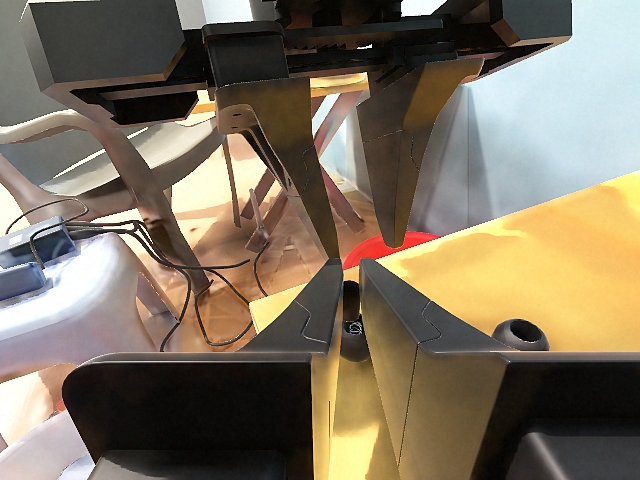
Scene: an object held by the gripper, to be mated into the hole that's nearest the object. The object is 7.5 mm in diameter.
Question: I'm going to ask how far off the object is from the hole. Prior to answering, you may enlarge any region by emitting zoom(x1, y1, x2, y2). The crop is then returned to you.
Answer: zoom(300, 260, 400, 360)
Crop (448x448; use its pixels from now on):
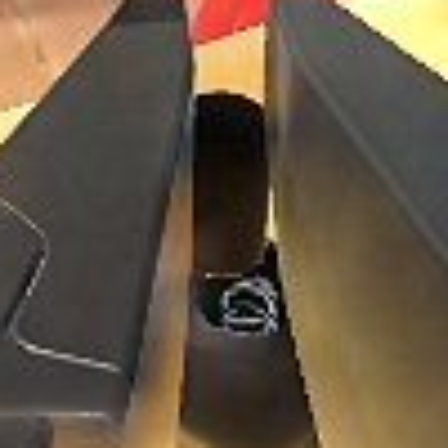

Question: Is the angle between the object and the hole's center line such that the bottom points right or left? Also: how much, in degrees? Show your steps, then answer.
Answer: Bottom at [218, 248]
10 mm back along its center line: [221, 144]
If it were straight, that would be at [216, 158]
The difference has a component of 5.3 px right
At about 13.1 px/mm, that's 5.3 / 13.1 = 0.4 mm
Its top leans asin(0.4 / 10) = 2° that way, so its bottom points left
=> left, 2 deg

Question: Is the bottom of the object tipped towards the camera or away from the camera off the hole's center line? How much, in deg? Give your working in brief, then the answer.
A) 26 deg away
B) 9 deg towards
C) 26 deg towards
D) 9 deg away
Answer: Bottom at [218, 248]
10 mm back along its center line: [221, 144]
If it were straight, that would be at [216, 158]
The difference has a component of 14.5 px away from the camera
At about 9.23 px/mm, that's 14.5 / 9.23 = 1.6 mm
Its top leans asin(1.6 / 10) = 9° that way, so its bottom points towards the camera
=> B
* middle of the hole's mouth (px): [249, 286]
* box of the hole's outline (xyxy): [193, 244, 305, 332]
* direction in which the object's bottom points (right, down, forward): [0.01, 0.90, 0.44]
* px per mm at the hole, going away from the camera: 9.6
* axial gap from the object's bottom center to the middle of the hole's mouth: 4.5 mm
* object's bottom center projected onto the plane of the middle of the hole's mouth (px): [218, 286]
